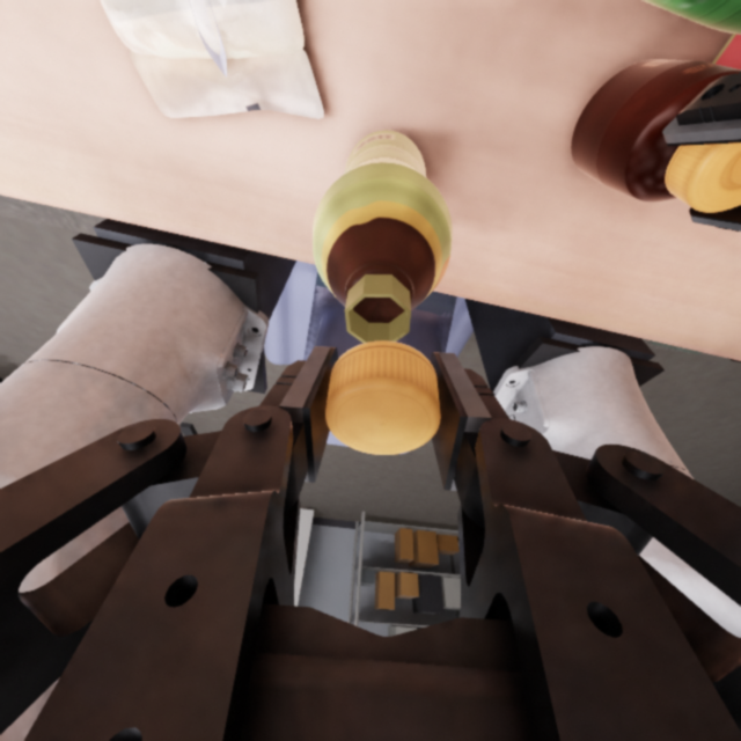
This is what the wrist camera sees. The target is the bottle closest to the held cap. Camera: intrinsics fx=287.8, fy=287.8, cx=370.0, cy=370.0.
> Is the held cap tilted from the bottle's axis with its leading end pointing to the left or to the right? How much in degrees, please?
0°

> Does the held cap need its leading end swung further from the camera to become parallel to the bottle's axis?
No

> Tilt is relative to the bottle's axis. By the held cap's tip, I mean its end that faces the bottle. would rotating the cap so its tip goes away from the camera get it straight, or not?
no

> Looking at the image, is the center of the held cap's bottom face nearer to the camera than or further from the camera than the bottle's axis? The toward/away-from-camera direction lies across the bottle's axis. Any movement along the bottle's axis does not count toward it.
Nearer

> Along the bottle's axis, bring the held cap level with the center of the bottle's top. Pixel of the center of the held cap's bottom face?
(385, 318)

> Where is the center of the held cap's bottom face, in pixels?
(383, 381)

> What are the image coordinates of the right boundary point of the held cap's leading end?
(435, 384)

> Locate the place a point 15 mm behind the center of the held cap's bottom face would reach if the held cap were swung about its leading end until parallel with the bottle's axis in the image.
(381, 424)

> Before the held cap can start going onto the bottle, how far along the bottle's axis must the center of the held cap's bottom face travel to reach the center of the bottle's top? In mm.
31 mm

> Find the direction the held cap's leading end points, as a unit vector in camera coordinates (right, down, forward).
[0.05, -0.65, 0.76]

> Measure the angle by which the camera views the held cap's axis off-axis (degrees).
43°

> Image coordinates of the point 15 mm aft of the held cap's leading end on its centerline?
(382, 420)

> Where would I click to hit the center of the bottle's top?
(377, 321)
